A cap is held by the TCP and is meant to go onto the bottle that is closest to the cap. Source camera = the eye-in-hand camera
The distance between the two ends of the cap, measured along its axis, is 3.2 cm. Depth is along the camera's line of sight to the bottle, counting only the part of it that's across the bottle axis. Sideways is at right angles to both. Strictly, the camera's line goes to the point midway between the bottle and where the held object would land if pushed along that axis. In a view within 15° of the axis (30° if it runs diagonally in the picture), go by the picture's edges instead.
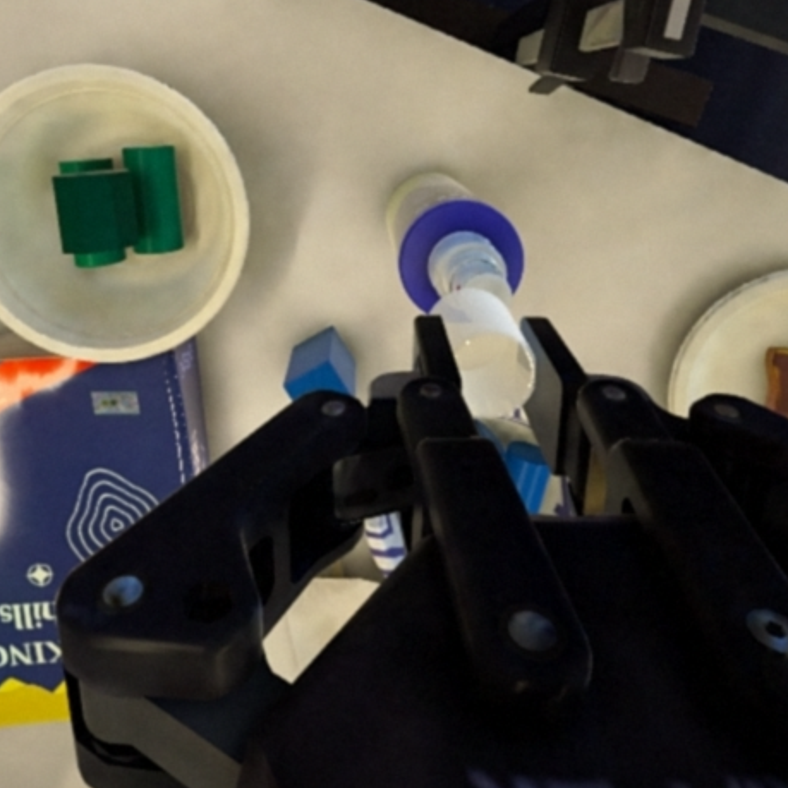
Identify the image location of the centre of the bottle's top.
[486, 298]

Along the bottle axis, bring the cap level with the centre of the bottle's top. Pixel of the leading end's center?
[452, 298]

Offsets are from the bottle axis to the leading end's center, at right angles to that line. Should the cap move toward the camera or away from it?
away

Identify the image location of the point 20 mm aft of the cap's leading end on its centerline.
[482, 357]

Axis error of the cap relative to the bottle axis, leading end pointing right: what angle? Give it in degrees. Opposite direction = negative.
0

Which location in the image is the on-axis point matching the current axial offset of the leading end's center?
[508, 332]

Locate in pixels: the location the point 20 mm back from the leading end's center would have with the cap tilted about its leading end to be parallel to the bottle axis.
[481, 357]

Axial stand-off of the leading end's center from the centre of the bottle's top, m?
0.0331 m

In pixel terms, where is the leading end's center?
[468, 331]
